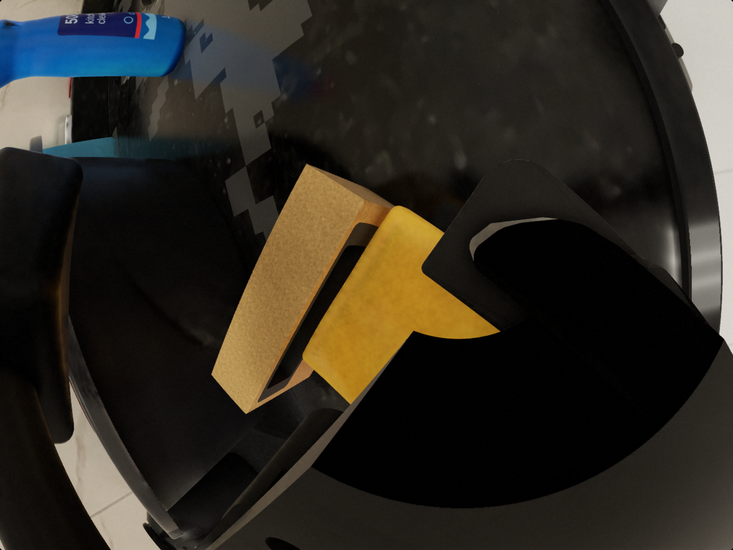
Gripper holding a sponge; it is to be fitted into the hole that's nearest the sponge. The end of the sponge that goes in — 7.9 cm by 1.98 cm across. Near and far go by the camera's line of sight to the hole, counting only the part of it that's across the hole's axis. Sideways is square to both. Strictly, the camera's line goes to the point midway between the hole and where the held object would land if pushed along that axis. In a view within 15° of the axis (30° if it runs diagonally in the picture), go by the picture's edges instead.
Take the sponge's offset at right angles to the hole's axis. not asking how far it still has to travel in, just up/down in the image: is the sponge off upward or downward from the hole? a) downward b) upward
b

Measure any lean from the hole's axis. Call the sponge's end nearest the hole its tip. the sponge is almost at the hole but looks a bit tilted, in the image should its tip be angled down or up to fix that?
its tip should be angled down.

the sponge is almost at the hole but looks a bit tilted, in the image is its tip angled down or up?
its tip is angled up.

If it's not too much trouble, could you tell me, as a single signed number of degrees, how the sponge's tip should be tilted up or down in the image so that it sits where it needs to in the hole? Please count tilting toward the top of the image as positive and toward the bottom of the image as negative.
-2°

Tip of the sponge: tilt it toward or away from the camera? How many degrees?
Toward, 3°
